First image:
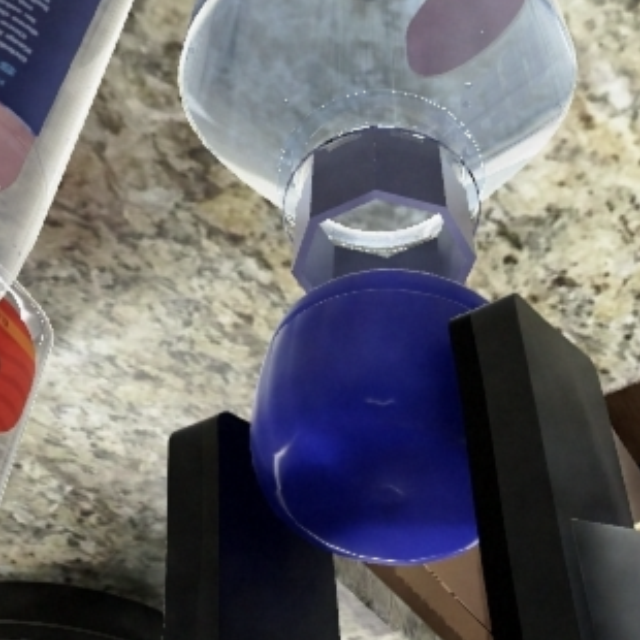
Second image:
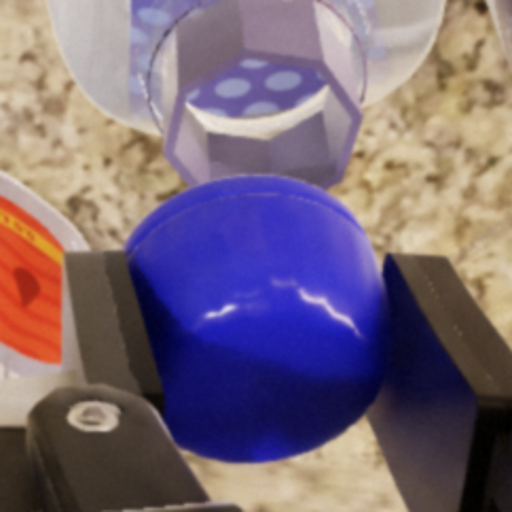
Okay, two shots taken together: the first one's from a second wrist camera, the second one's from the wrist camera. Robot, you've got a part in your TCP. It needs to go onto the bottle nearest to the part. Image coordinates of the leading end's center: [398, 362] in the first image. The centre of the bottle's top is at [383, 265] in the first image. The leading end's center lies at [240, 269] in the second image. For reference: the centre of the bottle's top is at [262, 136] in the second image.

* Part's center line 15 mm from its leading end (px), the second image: [256, 357]
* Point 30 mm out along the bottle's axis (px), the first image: [388, 423]
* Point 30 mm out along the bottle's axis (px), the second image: [278, 278]
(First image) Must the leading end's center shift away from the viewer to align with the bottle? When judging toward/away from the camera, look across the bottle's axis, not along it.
Yes
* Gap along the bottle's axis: 24 mm
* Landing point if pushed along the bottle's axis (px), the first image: [393, 239]
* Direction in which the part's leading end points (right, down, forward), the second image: [-0.04, -0.71, 0.70]
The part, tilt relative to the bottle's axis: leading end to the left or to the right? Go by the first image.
Right
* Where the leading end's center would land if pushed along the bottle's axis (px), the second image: [230, 155]
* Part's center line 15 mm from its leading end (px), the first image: [388, 457]
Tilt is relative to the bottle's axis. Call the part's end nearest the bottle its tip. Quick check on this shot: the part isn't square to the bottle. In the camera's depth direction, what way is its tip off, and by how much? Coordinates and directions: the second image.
Toward the camera, 5°
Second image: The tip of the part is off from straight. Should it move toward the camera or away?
away
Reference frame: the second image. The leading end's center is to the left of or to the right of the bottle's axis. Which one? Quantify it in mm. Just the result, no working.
4 mm left
